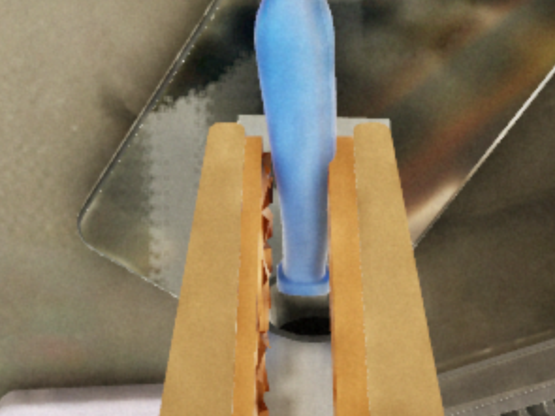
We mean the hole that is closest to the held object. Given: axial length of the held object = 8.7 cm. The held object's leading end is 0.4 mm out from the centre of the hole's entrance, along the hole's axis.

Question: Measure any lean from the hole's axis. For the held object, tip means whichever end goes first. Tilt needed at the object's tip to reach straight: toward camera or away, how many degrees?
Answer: Away, 2°

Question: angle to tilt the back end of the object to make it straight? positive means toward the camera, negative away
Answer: +2°

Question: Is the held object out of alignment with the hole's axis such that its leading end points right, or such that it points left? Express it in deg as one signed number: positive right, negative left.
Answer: 0

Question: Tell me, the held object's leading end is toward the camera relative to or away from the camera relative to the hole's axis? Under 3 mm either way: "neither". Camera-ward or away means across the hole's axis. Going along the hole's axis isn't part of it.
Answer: neither

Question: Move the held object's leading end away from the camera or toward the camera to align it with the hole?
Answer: toward
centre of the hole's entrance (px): [306, 303]
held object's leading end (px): [304, 291]
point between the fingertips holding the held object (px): [299, 157]
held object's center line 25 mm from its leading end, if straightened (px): [300, 228]
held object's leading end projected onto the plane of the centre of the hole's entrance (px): [304, 291]
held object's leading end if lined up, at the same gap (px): [306, 302]
